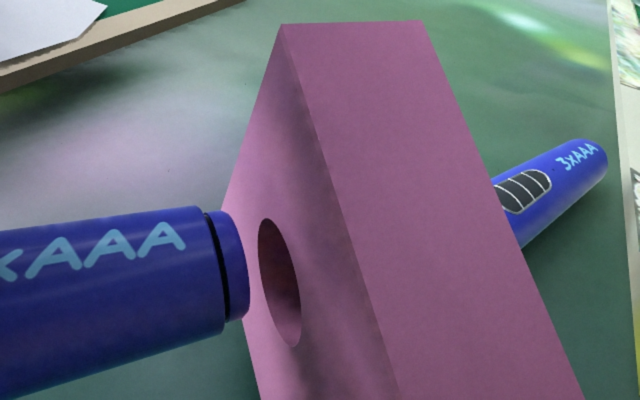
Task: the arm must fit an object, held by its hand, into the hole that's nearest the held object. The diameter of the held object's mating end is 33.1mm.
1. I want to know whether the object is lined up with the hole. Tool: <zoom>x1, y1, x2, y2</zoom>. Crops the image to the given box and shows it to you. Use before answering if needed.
<zoom>0, 10, 390, 400</zoom>
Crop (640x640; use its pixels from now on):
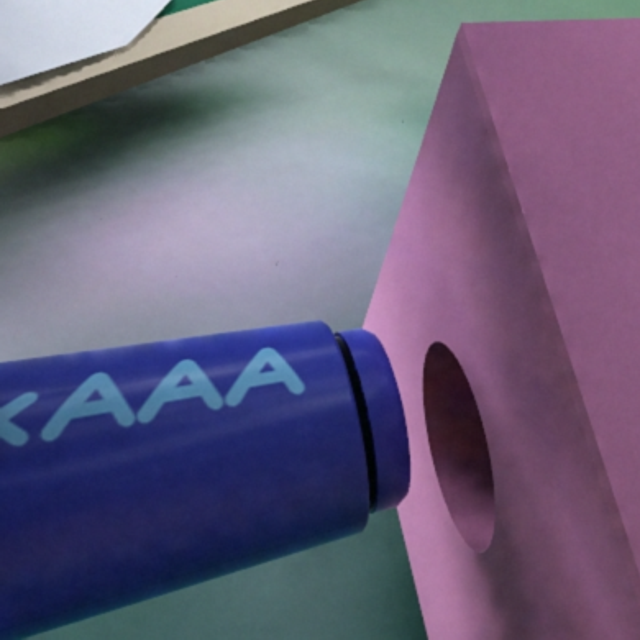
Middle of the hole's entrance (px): (455,445)
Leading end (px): (391,413)
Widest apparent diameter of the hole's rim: 215 px
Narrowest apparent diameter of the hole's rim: 57 px
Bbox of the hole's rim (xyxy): [422, 342, 495, 552]
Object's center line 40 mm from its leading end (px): (101,477)
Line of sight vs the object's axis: 78 degrees
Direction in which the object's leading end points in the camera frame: [0.91, -0.16, 0.39]
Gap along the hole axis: 9 mm
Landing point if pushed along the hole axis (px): (449,401)
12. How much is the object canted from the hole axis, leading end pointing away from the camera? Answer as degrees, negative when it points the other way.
1
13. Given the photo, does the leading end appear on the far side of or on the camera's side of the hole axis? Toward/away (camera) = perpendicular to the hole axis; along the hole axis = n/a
Camera's side
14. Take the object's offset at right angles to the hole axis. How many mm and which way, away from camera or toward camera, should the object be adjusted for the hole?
2 mm away from the camera.
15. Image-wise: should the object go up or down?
Down
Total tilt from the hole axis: 1 degree
